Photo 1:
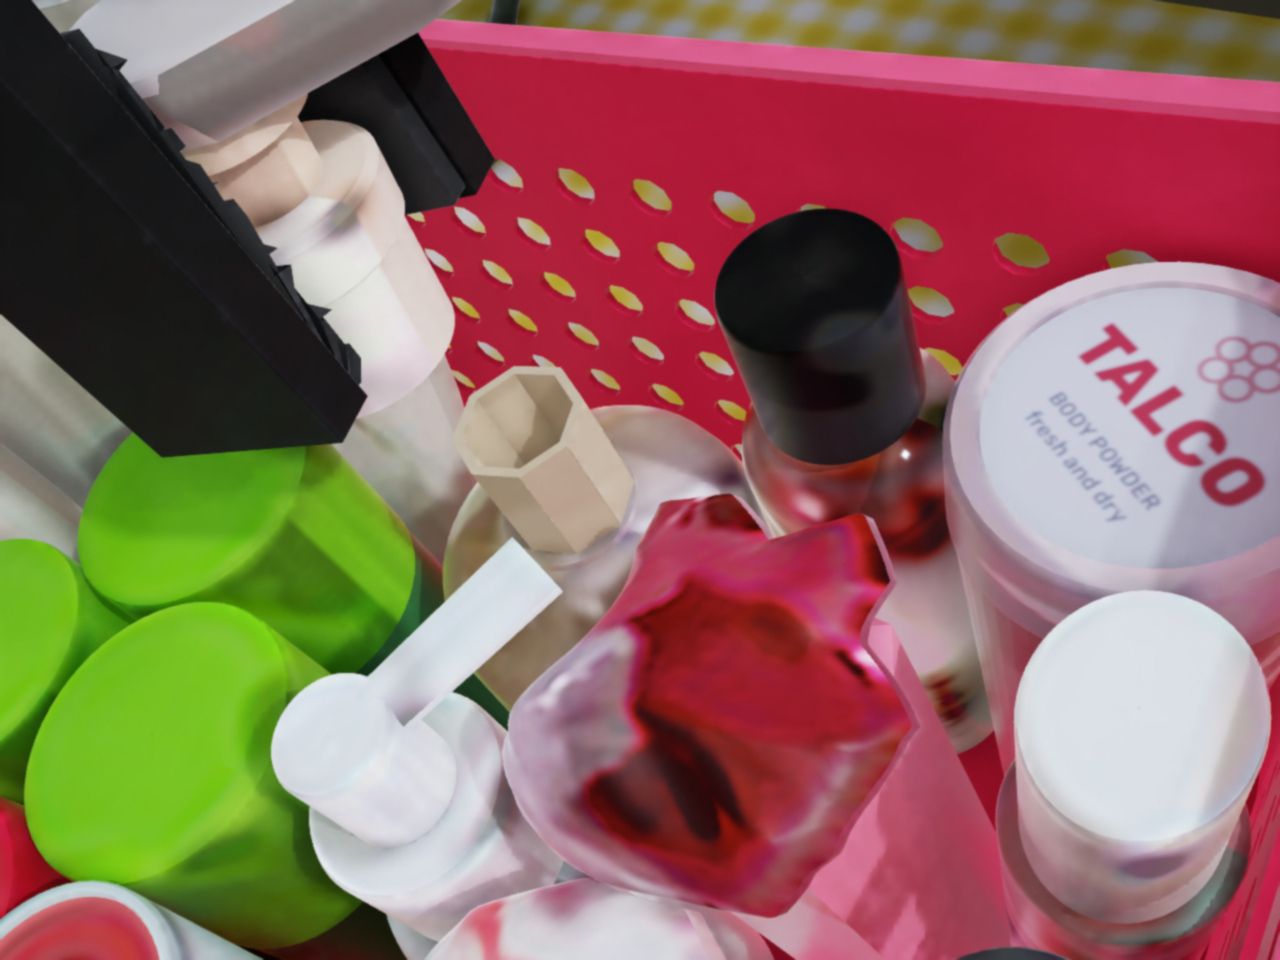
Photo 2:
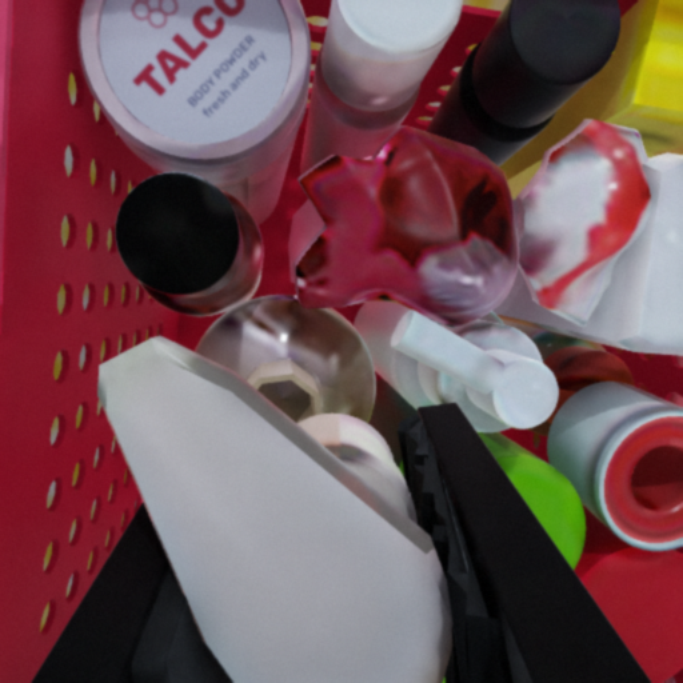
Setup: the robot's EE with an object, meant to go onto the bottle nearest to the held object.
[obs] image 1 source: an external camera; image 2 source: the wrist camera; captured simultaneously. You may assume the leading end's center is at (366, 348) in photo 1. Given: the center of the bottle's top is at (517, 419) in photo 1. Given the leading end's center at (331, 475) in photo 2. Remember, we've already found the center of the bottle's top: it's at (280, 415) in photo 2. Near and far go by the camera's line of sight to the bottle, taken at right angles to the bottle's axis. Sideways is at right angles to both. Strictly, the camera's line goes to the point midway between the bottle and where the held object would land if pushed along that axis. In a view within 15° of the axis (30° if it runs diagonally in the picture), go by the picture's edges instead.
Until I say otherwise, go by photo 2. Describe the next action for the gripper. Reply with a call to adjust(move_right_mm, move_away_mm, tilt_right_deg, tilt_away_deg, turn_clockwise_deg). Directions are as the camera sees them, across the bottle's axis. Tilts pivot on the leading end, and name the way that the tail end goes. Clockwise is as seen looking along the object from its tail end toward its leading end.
adjust(-8.0, -6.3, 5, 0, 0)
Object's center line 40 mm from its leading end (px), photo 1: (182, 79)
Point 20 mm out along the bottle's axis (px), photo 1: (455, 331)
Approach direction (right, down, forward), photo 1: [0.33, 0.53, 0.78]
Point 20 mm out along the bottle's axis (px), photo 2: (282, 440)
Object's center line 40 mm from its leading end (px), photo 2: (337, 604)
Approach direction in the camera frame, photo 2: [-0.12, -0.12, 0.99]
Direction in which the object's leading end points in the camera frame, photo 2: [-0.03, -0.13, 0.99]
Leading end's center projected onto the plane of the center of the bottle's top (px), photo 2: (319, 434)
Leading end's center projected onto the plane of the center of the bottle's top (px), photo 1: (463, 467)

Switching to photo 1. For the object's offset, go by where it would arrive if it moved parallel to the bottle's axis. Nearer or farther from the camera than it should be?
nearer

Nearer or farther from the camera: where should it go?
farther
